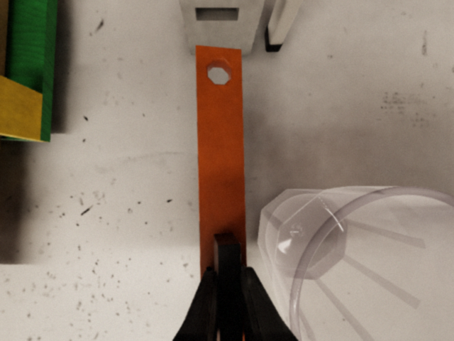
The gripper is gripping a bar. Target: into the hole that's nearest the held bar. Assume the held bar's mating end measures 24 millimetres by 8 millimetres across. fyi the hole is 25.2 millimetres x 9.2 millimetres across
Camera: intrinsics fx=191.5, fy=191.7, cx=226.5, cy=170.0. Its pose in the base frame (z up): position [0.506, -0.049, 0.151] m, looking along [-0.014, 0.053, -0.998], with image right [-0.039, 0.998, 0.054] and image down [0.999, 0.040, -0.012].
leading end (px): [218, 51]
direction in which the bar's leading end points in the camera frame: [-0.02, -1.00, 0.01]
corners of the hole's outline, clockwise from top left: [194, 7], [239, 7], [237, 20], [196, 20]
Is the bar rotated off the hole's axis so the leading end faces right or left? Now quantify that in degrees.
right, 1°
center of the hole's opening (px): [217, 14]
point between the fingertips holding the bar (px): [227, 278]
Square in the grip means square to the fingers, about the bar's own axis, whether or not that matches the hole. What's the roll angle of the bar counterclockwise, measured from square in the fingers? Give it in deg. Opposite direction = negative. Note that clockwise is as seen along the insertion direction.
-8
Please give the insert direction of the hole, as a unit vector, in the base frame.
[-1.00, -0.08, 0.00]
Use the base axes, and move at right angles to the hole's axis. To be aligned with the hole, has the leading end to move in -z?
yes
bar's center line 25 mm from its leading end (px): [219, 97]
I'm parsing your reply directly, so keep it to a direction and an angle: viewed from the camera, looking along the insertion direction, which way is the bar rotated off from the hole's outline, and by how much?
clockwise 7°
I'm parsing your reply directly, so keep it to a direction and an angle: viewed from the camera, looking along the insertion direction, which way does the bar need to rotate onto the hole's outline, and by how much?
counterclockwise 7°
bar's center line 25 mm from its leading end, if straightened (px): [219, 97]
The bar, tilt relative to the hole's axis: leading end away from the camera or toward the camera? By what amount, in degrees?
0°
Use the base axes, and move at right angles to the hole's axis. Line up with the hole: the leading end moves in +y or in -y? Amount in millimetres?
+y, 1 mm
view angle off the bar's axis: 57°
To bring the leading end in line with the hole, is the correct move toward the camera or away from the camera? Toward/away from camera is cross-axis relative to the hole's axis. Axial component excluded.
away
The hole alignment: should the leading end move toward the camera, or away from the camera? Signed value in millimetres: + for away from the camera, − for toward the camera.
+10
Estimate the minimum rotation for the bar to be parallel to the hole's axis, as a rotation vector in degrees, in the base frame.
[0, 0, 1]
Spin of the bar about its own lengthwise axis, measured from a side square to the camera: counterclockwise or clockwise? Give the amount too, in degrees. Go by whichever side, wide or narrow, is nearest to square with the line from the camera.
clockwise, 8°
